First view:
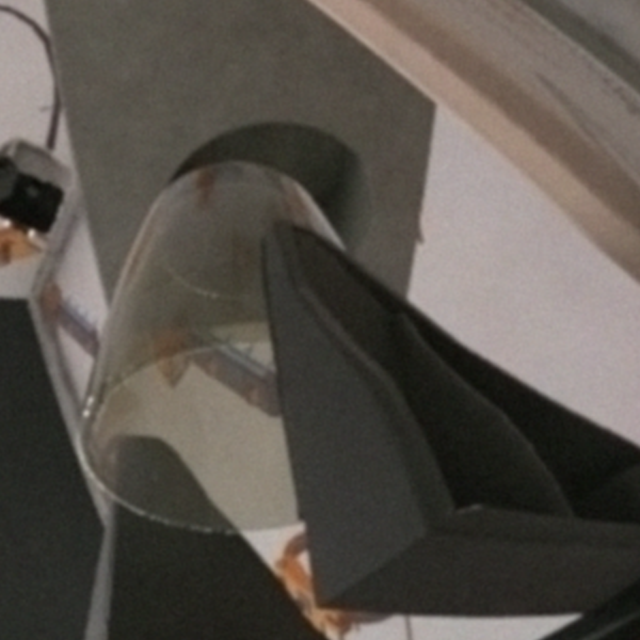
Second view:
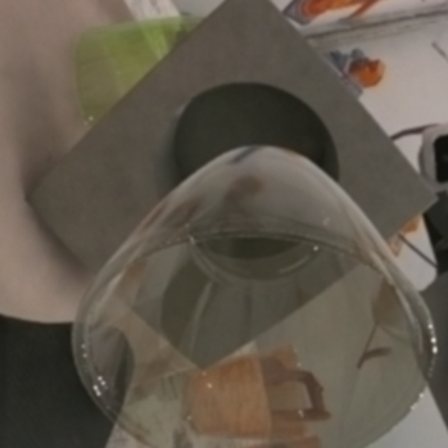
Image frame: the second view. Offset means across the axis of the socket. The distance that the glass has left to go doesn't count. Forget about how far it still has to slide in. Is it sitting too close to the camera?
No
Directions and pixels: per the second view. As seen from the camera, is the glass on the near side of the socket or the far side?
far
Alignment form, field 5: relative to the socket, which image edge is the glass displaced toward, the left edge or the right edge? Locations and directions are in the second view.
Right edge
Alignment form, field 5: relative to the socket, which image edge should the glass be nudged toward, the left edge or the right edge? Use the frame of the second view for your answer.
Left edge
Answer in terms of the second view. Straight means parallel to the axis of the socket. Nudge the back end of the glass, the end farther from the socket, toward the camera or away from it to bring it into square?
Toward the camera
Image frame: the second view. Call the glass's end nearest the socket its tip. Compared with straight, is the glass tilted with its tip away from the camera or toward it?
It's tilted with its tip toward the camera.
